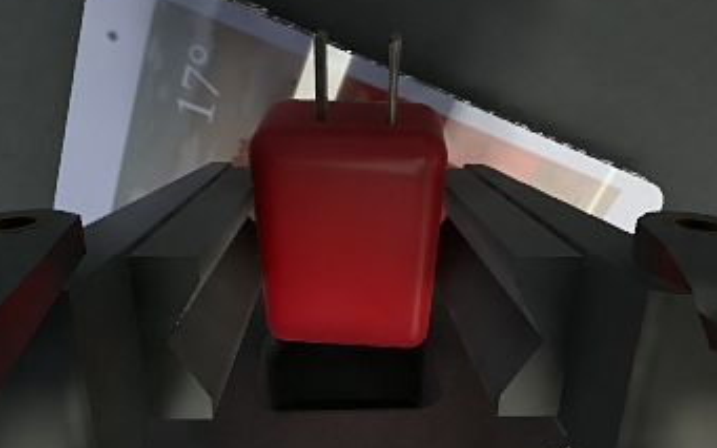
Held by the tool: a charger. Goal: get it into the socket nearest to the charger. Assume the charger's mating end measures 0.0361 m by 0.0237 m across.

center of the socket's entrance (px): (346, 363)
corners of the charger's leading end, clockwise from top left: (287, 284), (418, 291), (420, 353), (269, 343)
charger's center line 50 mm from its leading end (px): (347, 112)
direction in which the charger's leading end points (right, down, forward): [0.00, 0.83, 0.56]
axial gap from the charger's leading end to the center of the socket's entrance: 3.8 mm
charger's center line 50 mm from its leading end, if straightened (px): (348, 103)
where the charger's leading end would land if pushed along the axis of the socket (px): (348, 329)
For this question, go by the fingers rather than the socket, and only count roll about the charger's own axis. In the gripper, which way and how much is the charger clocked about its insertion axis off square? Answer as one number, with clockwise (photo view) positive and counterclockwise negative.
6.2°
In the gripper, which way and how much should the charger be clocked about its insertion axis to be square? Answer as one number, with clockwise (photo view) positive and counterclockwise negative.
-6.2°
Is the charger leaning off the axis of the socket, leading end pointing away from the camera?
yes
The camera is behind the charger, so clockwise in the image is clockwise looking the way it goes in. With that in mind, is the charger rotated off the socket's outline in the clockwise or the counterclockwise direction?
It's rotated off in the clockwise direction.
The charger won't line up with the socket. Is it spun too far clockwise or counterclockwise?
It's spun 6.4° too far clockwise.
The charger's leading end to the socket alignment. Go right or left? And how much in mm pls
left, 0.5 mm
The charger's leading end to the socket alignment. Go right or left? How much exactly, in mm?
left, 0.5 mm
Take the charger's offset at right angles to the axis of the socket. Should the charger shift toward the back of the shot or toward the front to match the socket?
Toward the front
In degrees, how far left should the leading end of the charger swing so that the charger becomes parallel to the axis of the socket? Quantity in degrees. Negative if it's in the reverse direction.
+0.2
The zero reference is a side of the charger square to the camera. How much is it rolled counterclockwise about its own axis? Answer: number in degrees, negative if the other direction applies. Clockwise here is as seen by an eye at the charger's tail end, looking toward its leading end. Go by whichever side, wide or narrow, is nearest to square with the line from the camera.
-5.5
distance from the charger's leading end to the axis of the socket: 12.3 mm
